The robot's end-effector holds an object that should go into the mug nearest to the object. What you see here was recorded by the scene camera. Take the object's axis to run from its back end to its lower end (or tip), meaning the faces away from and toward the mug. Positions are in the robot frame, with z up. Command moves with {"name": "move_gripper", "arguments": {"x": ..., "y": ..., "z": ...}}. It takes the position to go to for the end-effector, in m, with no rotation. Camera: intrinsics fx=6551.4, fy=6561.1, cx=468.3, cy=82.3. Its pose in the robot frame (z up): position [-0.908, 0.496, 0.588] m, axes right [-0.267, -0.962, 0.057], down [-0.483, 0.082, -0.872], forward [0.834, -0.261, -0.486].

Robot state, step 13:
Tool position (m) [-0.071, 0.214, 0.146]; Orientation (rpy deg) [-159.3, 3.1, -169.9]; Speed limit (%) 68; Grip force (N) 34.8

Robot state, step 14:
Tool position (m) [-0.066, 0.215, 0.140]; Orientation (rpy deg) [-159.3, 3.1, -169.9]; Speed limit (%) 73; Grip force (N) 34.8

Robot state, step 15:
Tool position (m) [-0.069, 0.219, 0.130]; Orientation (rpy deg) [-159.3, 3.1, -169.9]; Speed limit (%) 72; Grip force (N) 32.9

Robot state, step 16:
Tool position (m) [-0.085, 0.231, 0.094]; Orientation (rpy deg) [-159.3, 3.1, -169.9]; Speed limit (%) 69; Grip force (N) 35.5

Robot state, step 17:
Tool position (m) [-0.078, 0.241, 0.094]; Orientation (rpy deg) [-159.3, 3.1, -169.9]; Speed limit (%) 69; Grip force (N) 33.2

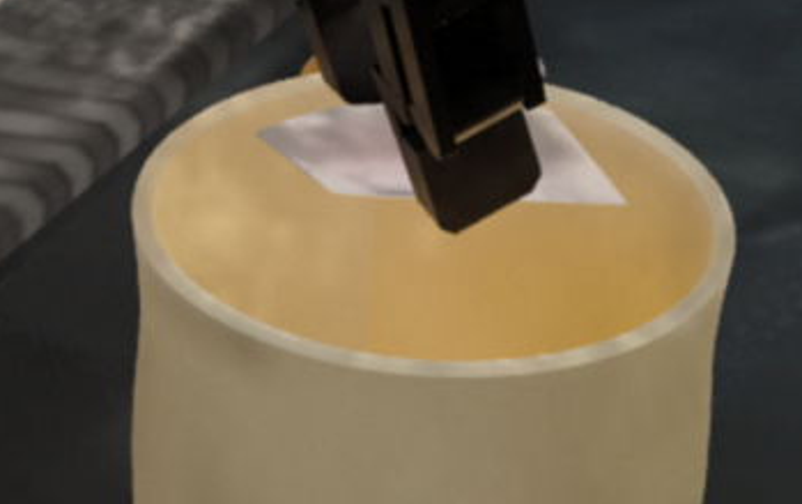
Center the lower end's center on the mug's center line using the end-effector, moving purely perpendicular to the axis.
{"name": "move_gripper", "arguments": {"x": -0.080, "y": 0.236, "z": 0.094}}

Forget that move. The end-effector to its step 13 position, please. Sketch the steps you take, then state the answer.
Now at [-0.078, 0.241, 0.094]
Move by [0.007, -0.027, 0.052]
x: -0.078 + 0.007 = -0.071
y: 0.241 - 0.027 = 0.214
z: 0.094 + 0.052 = 0.146
Answer: {"name": "move_gripper", "arguments": {"x": -0.071, "y": 0.214, "z": 0.146}}

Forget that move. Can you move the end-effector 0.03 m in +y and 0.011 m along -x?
{"name": "move_gripper", "arguments": {"x": -0.089, "y": 0.271, "z": 0.094}}
